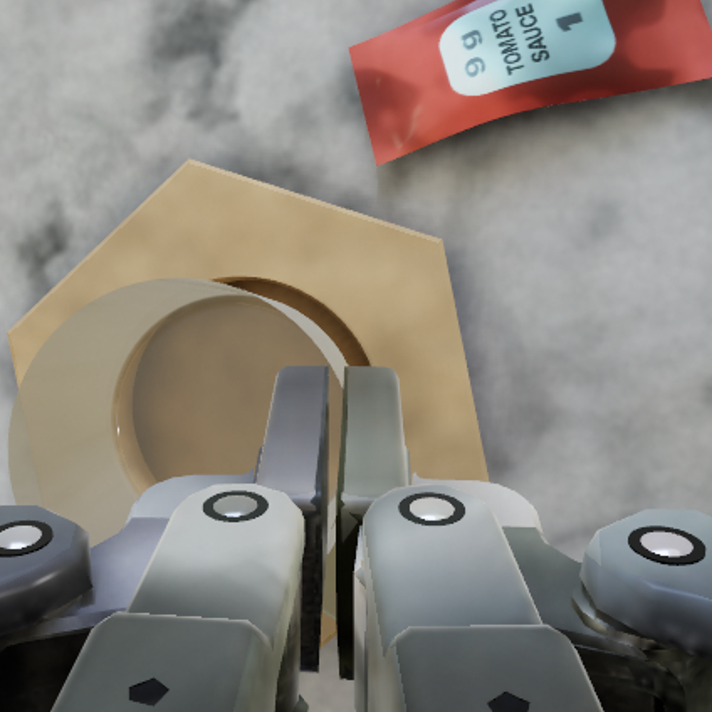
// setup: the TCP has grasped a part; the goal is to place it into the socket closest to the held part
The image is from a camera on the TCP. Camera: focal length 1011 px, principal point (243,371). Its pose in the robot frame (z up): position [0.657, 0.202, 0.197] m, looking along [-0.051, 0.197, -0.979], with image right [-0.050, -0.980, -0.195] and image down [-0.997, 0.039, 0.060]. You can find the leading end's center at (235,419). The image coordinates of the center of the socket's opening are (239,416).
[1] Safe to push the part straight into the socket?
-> No. Tilt the part's tail end 3 deg left, pivoting on its leading end. Then slide it straight in.
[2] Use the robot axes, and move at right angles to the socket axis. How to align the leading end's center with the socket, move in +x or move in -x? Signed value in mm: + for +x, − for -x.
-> 0.0
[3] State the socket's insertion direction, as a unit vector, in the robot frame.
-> [0.00, 0.00, -1.00]
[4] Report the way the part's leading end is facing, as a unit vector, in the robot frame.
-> [-0.01, 0.05, -1.00]
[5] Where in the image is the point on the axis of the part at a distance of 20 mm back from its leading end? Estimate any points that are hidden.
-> (215,431)
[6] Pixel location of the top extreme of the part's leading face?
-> (235,295)
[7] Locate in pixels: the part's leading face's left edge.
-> (115,417)
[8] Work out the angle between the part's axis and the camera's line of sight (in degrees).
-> 11
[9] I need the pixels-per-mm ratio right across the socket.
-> 5.5
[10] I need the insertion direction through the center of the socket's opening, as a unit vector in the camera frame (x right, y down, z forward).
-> [0.19, -0.06, 0.98]
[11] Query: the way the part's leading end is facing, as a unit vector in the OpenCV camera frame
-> [0.15, -0.05, 0.99]
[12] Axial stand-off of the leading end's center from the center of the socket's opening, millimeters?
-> Can't tell exactly from nearly end-on: probably 0 to 17 mm. A look from the side would help.
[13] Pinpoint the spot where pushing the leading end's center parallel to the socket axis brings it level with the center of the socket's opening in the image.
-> (239,417)
